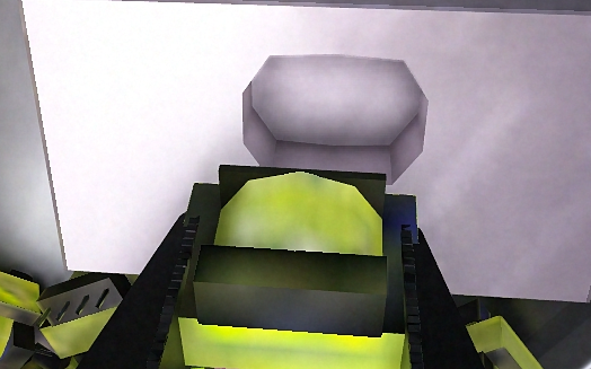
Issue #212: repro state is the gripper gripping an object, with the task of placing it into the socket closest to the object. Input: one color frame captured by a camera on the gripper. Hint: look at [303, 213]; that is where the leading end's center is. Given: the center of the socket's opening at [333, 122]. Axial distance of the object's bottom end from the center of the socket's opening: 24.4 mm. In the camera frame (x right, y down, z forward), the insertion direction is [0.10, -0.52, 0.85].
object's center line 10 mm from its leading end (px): [296, 281]
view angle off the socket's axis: 29 degrees
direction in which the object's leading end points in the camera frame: [0.11, -0.65, 0.75]
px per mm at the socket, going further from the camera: 6.3
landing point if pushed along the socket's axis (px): [313, 111]
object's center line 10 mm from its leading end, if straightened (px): [297, 269]

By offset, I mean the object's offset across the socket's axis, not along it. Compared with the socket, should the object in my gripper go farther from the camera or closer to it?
It should go farther from the camera.

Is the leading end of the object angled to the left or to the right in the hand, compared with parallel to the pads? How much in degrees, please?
1 degree right

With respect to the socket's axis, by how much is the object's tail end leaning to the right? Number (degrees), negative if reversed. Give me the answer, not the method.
0

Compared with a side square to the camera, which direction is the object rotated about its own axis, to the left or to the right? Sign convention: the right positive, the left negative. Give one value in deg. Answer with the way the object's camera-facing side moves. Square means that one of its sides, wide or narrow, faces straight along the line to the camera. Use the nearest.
-3

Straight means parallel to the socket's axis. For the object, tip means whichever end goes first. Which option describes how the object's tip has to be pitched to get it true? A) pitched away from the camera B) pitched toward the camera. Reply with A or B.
A
